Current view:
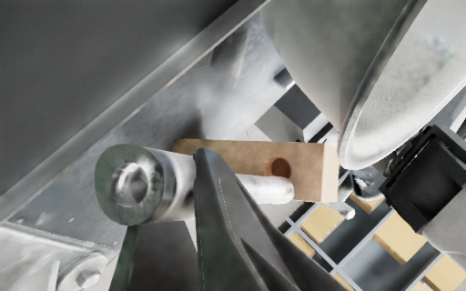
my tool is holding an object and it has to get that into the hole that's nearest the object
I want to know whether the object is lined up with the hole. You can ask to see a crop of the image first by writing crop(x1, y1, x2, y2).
crop(210, 120, 340, 250)
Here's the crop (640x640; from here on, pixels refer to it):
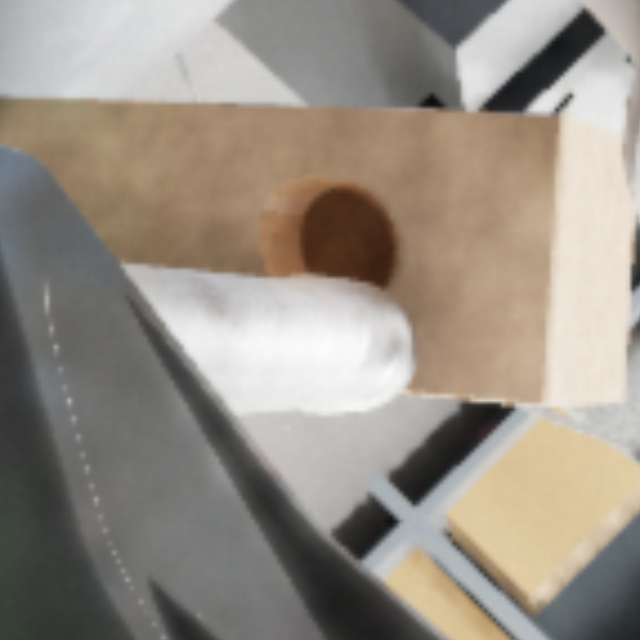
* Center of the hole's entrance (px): (324, 244)
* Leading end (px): (350, 342)
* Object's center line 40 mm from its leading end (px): (228, 337)
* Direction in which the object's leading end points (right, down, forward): [0.36, 0.10, 0.93]
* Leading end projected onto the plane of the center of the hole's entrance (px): (360, 342)
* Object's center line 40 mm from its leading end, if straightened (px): (189, 338)
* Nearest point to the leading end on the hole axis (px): (314, 243)
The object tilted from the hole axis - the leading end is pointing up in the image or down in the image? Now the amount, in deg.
Down, 1°
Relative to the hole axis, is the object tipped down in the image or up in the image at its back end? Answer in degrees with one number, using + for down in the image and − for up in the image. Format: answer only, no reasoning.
-1
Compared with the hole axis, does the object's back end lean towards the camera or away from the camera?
Towards
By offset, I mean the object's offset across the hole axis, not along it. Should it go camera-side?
No.
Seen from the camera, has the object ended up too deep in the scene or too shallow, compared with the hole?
Too shallow
